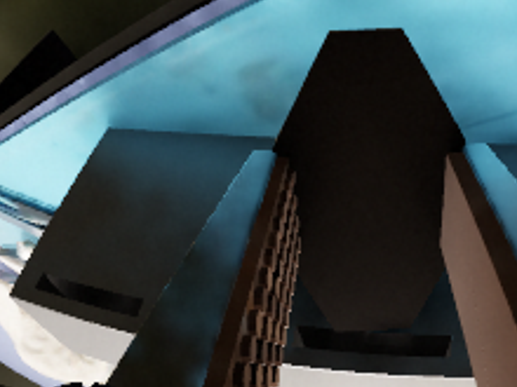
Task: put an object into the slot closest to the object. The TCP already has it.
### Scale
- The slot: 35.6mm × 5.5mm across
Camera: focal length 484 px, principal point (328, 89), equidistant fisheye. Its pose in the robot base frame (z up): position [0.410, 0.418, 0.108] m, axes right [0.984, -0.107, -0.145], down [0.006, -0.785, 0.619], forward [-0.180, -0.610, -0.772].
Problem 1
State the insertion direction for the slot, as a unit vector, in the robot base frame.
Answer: [-0.02, -1.00, 0.00]
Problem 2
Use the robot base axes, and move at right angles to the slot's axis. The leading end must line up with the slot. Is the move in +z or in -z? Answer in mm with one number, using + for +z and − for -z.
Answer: +1.9
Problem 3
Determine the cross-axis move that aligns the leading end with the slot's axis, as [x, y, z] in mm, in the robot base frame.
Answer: [0.1, 0.0, 1.9]
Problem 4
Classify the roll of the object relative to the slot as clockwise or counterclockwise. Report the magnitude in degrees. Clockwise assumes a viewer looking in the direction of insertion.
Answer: 8.6 deg counterclockwise
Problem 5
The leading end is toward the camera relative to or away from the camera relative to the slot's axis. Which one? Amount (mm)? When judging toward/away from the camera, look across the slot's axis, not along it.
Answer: 1.9 mm away
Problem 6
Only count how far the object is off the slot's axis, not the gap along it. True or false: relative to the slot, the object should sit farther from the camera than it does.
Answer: False
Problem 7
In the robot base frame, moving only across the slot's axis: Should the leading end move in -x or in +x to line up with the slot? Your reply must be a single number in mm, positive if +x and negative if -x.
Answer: +0.1
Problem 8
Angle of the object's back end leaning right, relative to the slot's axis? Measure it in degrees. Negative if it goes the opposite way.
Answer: +1.5
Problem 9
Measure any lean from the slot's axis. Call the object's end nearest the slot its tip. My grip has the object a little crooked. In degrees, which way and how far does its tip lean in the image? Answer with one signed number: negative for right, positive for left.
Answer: 1.5°
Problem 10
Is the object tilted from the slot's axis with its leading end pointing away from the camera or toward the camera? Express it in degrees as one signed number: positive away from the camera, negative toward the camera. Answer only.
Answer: -21.9
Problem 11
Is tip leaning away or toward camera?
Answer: toward
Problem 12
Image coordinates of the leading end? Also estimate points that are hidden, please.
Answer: (372, 327)
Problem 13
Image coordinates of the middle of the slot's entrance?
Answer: (372, 343)
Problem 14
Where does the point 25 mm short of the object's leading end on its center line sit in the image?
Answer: (371, 235)
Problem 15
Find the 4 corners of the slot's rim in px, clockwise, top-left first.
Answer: (296, 325), (452, 335), (451, 357), (291, 346)
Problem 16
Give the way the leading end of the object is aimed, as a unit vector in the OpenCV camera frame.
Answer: [0.05, 0.96, 0.28]
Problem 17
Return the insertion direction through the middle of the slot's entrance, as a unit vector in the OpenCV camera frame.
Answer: [0.09, 0.78, 0.61]
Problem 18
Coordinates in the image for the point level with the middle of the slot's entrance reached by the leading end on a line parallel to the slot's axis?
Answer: (372, 335)
